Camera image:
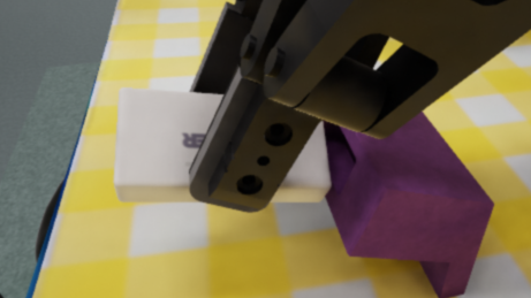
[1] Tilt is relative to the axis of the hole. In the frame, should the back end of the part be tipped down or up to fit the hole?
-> up

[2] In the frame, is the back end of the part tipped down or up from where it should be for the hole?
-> down

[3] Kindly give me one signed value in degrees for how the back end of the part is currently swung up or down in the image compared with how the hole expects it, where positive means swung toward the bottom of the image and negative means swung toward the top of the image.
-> +7.1°

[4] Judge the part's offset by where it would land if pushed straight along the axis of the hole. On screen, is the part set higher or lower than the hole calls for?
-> lower

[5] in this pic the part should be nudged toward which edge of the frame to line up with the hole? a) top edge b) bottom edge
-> a

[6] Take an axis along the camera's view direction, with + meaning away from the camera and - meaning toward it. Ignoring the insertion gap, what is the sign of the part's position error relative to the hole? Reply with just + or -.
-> +

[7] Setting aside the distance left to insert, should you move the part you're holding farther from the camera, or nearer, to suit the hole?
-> Nearer

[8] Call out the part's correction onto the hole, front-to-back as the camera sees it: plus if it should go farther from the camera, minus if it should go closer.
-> -1 mm

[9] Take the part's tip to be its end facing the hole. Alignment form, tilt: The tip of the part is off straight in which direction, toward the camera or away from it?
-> The tip is off straight by 5.9° toward the camera.

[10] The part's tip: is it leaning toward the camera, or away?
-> toward
